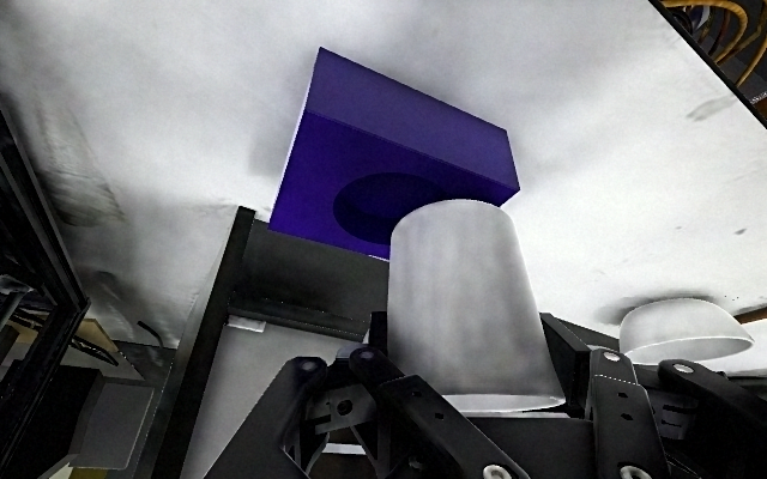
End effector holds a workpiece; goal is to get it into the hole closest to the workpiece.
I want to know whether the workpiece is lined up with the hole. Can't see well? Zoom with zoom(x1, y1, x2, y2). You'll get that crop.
zoom(230, 99, 610, 479)
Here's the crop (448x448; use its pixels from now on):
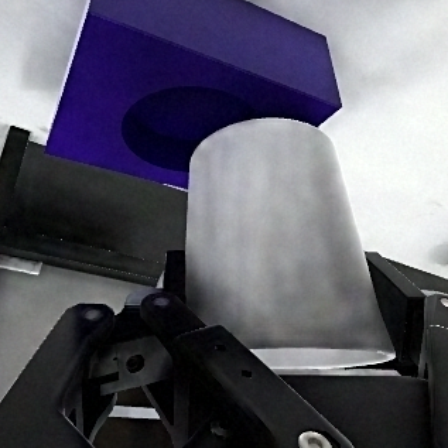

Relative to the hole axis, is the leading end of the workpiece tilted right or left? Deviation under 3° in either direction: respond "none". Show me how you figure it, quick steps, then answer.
Leading end at (260, 156)
50 mm back along its center line: (272, 267)
If it were straight, that would be at (270, 266)
The difference has a component of 2.2 px right
At about 2.68 px/mm, that's 2.2 / 2.68 = 0.8 mm
Its rear end leans asin(0.8 / 50) = 1° that way, so its leading end points left
So: none

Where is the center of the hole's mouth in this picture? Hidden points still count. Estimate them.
(191, 135)

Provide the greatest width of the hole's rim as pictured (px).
141 px

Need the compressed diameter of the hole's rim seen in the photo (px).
85 px

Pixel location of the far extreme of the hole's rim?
(196, 172)

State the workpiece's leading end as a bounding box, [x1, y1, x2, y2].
[193, 115, 330, 188]

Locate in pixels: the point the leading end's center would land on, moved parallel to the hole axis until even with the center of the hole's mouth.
(258, 133)
